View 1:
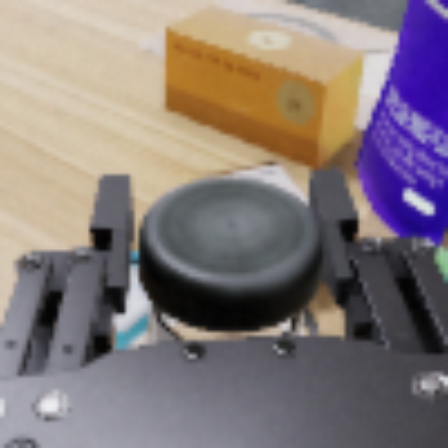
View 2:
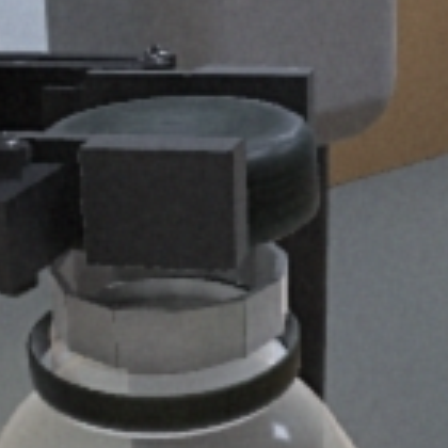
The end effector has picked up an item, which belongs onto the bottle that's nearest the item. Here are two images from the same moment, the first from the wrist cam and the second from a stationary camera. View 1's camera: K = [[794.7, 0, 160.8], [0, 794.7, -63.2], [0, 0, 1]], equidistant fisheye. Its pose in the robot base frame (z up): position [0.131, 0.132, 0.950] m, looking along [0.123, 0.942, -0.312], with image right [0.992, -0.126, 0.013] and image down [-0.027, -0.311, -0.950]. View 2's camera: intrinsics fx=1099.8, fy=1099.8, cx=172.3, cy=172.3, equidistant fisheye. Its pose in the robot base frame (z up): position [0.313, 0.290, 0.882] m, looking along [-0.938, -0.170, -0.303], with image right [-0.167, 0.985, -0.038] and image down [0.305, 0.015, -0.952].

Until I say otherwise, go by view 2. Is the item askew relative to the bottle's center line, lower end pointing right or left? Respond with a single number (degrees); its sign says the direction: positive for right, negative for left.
+1
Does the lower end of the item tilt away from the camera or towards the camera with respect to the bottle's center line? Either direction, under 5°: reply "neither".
neither
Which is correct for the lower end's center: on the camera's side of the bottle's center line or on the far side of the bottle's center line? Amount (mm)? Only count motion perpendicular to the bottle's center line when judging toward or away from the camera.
camera's side, 0.3 mm
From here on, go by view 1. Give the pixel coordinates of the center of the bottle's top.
(228, 299)
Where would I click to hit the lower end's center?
(229, 268)
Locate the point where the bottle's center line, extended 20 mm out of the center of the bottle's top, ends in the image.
(233, 233)
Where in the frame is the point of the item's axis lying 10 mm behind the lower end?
(231, 235)
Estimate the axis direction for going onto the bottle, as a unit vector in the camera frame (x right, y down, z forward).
[-0.01, 0.95, 0.31]
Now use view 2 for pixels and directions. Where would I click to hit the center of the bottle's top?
(168, 262)
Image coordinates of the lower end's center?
(176, 209)
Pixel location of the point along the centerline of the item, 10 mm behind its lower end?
(172, 143)
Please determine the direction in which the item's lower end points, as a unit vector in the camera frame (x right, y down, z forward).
[0.06, 0.96, 0.29]
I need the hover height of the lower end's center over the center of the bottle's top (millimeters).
8.5 mm
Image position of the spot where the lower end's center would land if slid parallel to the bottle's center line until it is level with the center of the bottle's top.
(178, 262)
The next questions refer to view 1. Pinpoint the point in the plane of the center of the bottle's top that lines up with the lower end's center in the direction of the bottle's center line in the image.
(227, 294)
